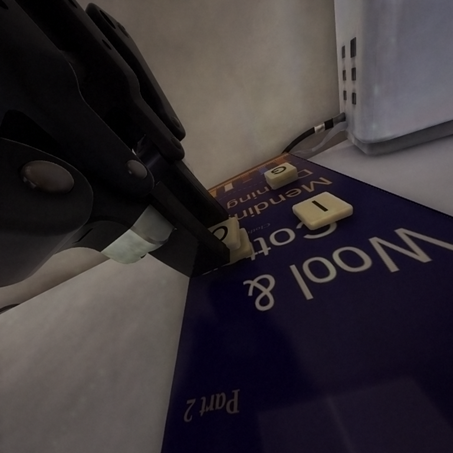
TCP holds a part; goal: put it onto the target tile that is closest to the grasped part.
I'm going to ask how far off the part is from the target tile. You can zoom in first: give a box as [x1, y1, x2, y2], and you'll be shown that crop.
[180, 200, 280, 300]
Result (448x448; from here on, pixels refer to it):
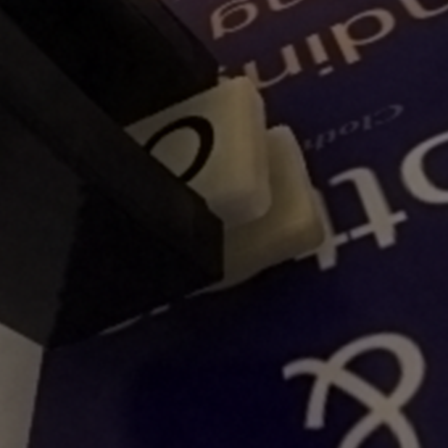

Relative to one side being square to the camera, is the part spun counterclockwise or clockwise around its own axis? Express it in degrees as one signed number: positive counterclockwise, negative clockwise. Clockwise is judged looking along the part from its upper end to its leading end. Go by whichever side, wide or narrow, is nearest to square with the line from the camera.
-29

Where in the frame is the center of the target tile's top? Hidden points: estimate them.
(225, 193)

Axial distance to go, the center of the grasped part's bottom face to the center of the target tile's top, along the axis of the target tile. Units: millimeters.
5.2 mm

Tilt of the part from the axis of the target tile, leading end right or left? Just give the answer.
right

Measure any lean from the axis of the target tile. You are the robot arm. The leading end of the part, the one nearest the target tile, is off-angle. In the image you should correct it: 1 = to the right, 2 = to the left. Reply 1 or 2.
2

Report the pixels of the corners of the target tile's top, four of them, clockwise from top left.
(153, 173), (287, 117), (317, 218), (153, 281)

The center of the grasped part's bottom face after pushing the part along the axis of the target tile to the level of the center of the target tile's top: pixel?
(212, 209)

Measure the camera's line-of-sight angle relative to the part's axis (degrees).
53 degrees

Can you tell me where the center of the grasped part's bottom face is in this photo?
(193, 178)

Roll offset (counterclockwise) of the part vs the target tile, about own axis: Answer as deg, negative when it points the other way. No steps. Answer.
-7

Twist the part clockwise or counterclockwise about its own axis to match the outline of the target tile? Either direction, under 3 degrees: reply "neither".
counterclockwise

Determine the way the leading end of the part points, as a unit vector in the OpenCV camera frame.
[0.50, 0.66, 0.55]

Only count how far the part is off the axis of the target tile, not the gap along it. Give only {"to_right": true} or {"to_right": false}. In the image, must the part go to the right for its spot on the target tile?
{"to_right": true}

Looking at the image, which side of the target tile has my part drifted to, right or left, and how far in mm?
Left, 2.3 mm

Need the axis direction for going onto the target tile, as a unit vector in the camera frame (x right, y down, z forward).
[0.42, 0.74, 0.52]

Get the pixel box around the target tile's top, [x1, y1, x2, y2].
[153, 117, 317, 281]

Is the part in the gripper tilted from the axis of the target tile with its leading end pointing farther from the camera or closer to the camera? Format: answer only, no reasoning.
farther

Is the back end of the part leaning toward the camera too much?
Yes

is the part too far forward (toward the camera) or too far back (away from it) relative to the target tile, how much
too far forward, 1.3 mm

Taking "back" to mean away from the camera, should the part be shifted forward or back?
back

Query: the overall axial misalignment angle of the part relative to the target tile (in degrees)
6 degrees
